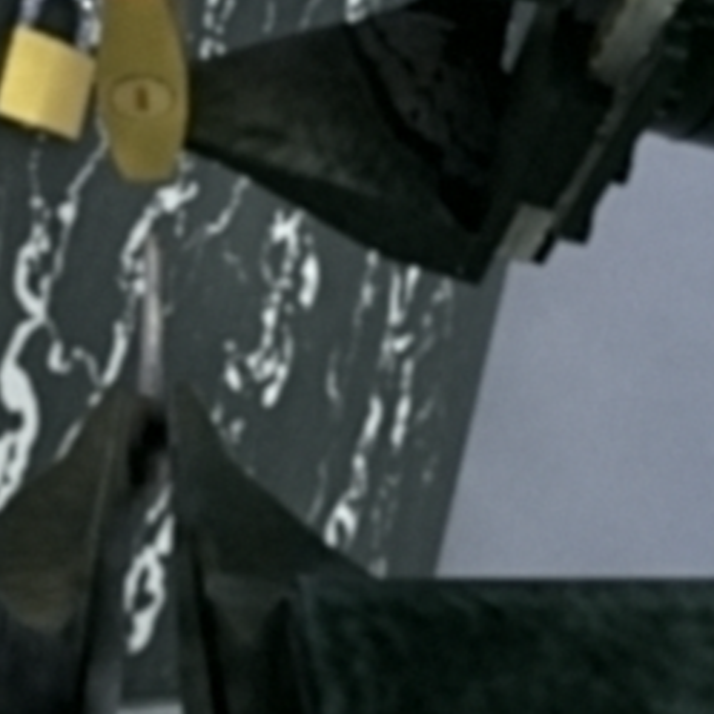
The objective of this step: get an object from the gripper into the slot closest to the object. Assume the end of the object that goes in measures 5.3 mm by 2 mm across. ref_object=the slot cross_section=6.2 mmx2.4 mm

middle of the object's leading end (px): (152, 235)
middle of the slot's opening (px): (141, 99)
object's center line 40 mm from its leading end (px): (148, 497)
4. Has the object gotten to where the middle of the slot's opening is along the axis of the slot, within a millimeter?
no
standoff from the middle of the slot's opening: 26.4 mm
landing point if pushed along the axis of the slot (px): (156, 112)
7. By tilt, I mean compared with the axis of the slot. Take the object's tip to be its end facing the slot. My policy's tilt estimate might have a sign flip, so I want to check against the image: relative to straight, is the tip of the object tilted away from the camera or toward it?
The tip is tilted toward the camera.
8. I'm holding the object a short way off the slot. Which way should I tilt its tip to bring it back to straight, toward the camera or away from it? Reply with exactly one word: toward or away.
away
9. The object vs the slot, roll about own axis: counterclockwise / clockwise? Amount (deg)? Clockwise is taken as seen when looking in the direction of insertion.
Can't tell exactly from this view: somewhere between 4.0° counterclockwise and 37.0° counterclockwise. I'd look again from closer, or from another side.
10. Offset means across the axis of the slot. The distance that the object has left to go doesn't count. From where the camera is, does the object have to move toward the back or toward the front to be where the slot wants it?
front
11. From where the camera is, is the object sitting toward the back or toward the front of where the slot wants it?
back
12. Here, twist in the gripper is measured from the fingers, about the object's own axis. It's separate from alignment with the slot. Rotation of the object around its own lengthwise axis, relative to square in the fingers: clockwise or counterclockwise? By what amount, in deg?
Unclear from this view: somewhere between 4.0° counterclockwise and 38.0° counterclockwise. I'd look again from closer, or from another side.
